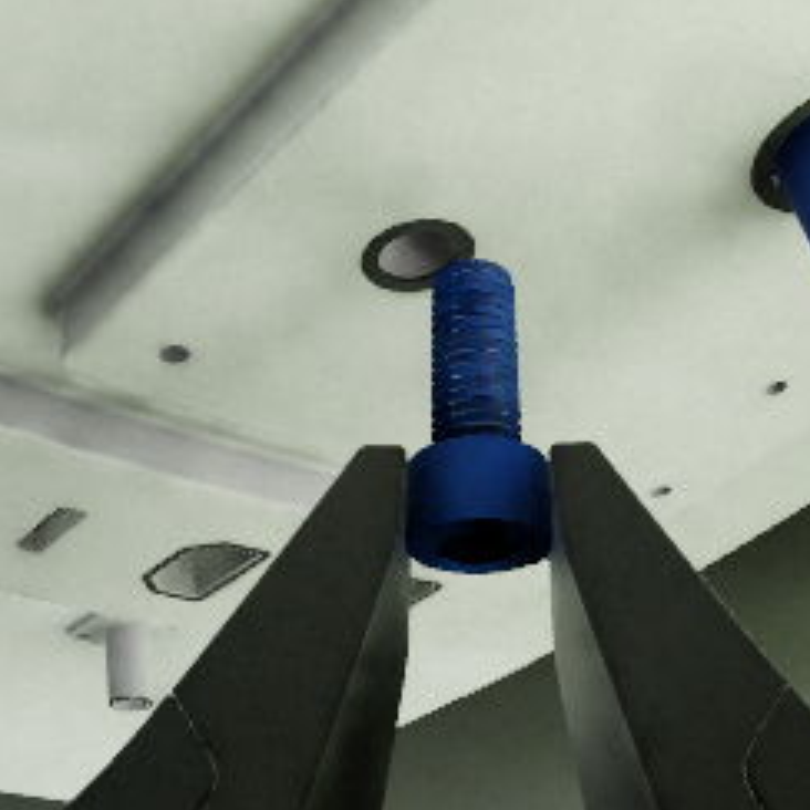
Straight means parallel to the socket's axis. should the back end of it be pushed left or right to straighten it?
right
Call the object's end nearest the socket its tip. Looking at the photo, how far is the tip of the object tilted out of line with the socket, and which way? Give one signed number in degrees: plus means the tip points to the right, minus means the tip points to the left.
10°
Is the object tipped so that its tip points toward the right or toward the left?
Its tip points toward the right.
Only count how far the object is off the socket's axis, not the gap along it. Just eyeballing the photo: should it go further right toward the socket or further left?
It should go further left.
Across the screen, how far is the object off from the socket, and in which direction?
4.9 mm to the right
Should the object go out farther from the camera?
Yes
